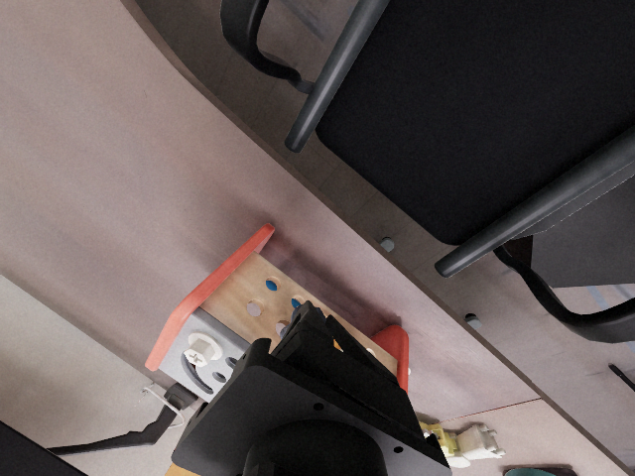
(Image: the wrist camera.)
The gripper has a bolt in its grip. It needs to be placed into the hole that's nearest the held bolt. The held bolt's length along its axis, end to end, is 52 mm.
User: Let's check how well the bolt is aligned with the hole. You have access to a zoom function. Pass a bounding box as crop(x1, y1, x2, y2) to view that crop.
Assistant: crop(230, 300, 330, 400)
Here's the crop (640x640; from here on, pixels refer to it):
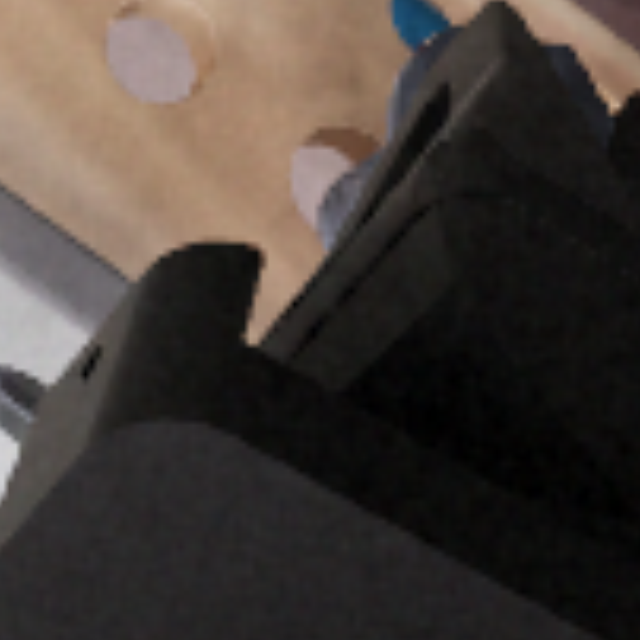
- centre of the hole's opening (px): [343, 181]
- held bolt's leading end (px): [357, 226]
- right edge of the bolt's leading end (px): [399, 235]
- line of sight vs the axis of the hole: 30°
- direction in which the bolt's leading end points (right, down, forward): [-0.54, 0.55, 0.63]
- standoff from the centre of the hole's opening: 0.6 mm
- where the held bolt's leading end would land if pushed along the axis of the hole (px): [355, 228]

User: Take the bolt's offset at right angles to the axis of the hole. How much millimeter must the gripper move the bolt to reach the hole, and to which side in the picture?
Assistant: 2.8 mm to the left

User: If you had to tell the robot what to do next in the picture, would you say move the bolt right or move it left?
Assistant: I'd say move it left.

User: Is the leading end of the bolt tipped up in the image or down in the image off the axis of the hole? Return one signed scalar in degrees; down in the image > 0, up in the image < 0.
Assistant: -1

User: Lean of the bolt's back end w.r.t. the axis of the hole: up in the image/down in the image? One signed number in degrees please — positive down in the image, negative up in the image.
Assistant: 1

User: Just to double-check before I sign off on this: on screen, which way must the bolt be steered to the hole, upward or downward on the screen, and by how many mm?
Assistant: Upward, 6.3 mm

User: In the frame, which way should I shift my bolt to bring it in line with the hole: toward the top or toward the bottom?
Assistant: top
